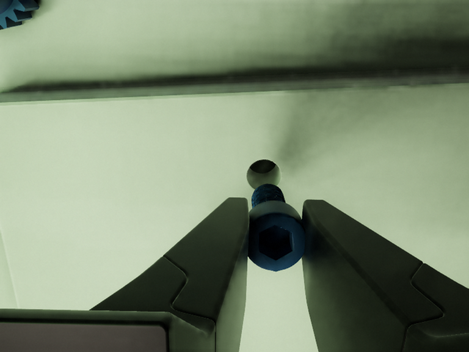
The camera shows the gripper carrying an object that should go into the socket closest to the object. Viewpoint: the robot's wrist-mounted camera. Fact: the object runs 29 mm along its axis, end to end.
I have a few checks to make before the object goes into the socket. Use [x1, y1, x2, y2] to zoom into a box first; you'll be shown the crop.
[200, 140, 370, 310]
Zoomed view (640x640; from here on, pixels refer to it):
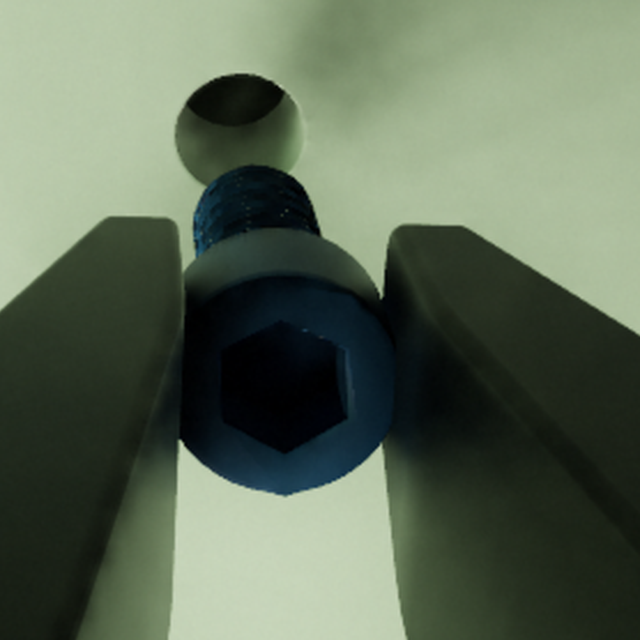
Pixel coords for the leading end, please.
(253, 220)
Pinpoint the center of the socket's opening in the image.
(240, 135)
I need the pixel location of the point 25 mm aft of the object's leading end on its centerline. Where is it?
(277, 363)
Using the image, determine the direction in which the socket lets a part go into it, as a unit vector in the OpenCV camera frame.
[0.01, -0.35, 0.94]
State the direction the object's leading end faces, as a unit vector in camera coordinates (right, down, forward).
[0.01, -0.27, 0.96]
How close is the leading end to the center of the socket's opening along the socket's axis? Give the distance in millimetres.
10 mm
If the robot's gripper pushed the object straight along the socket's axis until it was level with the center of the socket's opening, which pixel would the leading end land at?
(247, 166)
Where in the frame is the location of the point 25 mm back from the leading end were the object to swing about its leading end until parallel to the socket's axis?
(275, 399)
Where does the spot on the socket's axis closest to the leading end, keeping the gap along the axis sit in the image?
(246, 188)
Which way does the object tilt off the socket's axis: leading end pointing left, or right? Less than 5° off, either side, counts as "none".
none
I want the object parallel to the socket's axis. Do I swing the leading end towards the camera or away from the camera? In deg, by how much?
towards, 4.8°
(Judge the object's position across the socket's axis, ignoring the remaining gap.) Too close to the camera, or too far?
Too far.
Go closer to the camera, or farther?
Closer.
